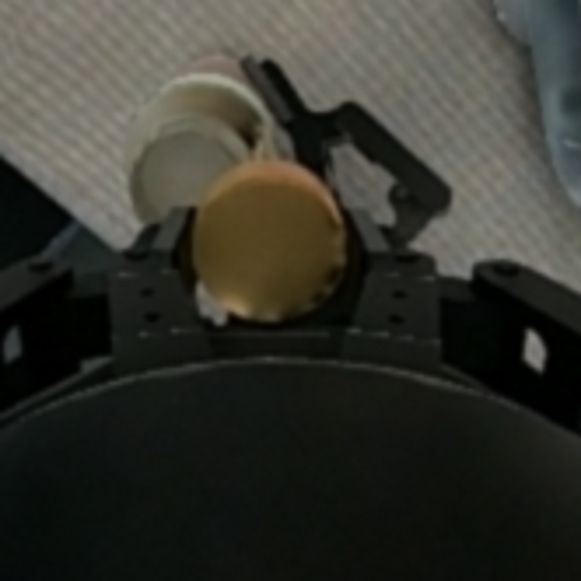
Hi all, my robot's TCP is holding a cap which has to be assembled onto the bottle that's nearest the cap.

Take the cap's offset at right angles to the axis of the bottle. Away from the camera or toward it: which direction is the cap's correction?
Toward the camera.
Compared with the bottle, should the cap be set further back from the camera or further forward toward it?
Further forward
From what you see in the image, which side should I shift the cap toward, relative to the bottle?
The left
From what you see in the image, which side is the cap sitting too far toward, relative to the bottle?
The right
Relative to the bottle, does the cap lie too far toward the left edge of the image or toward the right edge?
It lies too far toward the right edge.
